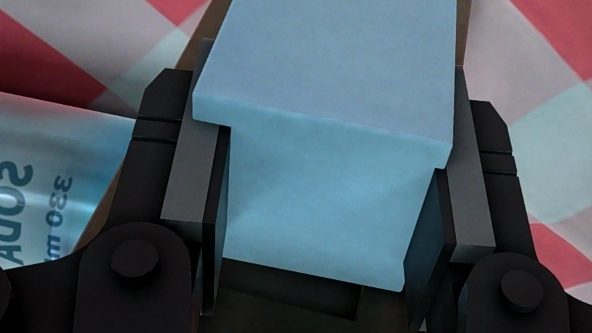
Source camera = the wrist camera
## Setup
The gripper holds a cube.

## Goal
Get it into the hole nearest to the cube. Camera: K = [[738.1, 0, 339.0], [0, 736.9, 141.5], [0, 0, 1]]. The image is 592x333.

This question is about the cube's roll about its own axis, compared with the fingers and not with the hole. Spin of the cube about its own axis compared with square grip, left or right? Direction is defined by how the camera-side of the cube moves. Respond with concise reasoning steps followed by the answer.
Across its leading end, its midline runs from (219, 175) to (408, 211)
Square in the fingers, that would run from (217, 184) to (408, 201)
So it's rolled about 8° left
So: Left
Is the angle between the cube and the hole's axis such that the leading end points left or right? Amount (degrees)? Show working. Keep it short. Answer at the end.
Leading end at (313, 193)
30 mm back along its center line: (336, 65)
If it were straight, that would be at (334, 70)
The difference has a component of 1.2 px right
At about 6.55 px/mm, that's 1.2 / 6.55 = 0.2 mm
Its tail end leans asin(0.2 / 30) = 0° that way
So: 0°
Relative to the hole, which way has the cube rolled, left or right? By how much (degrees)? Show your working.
Across its leading end, its midline runs from (219, 175) to (408, 211)
Matched to the hole, that would run from (221, 170) to (407, 216)
So it's rolled about 4° right
So: Right, 4°
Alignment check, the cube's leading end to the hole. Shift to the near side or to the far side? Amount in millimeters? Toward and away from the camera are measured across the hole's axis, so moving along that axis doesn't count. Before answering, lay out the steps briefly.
Leading end at (313, 193), hole at (272, 200)
Gap along the axis ≈ 1.8 mm
Pushed straight in, it lands at (312, 199)
Its miss has a component of 6.0 px to the far side
Scale that way ≈ 4.31 px/mm
Offset = 6.0 / 4.31 = 1.4 mm
So: Near side, 1.4 mm
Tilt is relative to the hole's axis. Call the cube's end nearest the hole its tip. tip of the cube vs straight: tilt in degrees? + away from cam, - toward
-2°
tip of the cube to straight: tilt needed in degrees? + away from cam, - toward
+2°
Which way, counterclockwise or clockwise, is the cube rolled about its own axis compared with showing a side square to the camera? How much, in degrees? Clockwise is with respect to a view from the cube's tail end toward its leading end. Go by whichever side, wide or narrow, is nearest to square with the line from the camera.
Clockwise, 2°
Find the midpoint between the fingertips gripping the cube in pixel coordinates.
(324, 120)
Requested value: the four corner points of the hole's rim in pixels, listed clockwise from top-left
(205, 102), (393, 147), (357, 321), (126, 264)
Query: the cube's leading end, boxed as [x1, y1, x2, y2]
[192, 110, 414, 293]
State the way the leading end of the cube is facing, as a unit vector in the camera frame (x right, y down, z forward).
[-0.14, 0.70, 0.70]
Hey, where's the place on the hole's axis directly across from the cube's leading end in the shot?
(273, 194)
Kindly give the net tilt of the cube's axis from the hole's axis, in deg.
2°
